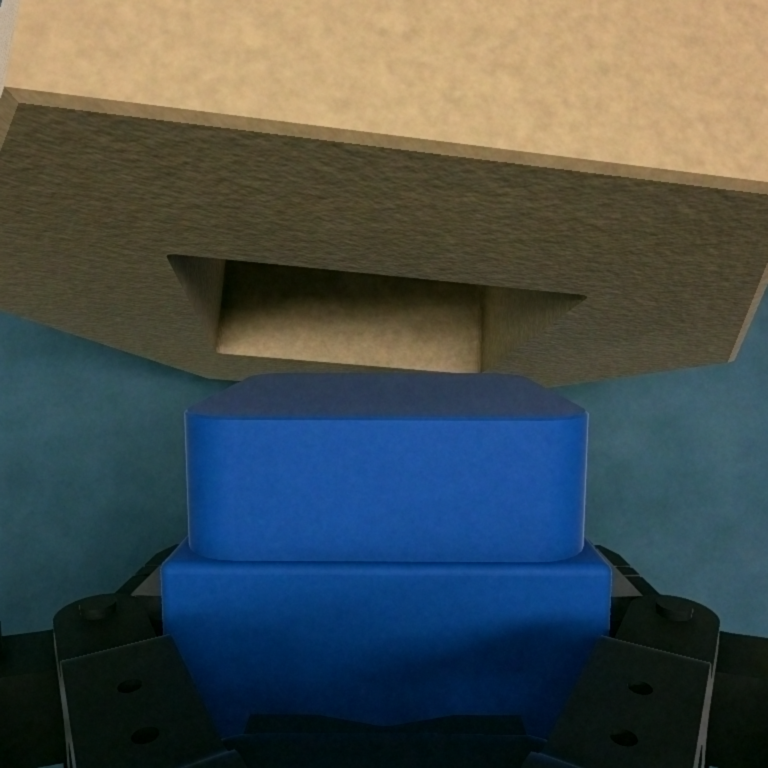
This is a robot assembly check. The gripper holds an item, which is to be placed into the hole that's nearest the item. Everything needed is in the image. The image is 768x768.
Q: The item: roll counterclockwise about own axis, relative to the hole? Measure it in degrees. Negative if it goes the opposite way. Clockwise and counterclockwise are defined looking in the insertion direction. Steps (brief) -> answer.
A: Across its leading end, its midline runs from (222, 389) to (551, 389)
Matched to the hole, that would run from (218, 391) to (545, 387)
So it's rolled about 8° counterclockwise
So: +8
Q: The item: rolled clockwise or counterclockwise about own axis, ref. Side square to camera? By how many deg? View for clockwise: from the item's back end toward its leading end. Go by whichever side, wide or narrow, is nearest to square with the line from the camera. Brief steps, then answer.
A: Across its leading end, its midline runs from (222, 389) to (551, 389)
Square to the camera, that would run from (222, 389) to (551, 389)
So it's rolled about 0°
So: 0 degrees
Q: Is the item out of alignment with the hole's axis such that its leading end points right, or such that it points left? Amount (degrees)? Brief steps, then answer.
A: Leading end at (386, 389)
50 mm back along its center line: (386, 651)
If it were straight, that would be at (370, 686)
The difference has a component of 17.0 px right
At about 5.64 px/mm, that's 17.0 / 5.64 = 3.0 mm
Its back end leans asin(3.0 / 50) = 3° that way, so its leading end points left
So: left, 3 degrees
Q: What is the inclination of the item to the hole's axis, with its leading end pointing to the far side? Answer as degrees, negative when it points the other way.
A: -18
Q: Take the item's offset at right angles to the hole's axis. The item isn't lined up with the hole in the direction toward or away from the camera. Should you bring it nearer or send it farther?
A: Farther
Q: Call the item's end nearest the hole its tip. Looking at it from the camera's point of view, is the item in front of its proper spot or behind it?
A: front
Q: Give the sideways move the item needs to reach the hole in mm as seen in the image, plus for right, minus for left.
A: -4.9 mm
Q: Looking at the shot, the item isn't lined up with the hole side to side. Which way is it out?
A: Right
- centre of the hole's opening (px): (364, 330)
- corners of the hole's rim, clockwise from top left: (164, 253), (590, 295), (479, 374), (216, 353)
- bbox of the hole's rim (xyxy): [164, 253, 590, 374]
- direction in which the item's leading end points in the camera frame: [0.00, -0.99, -0.12]
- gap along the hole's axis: 13.8 mm
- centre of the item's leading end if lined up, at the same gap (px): (359, 398)
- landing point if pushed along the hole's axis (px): (390, 315)
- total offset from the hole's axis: 12.2 mm
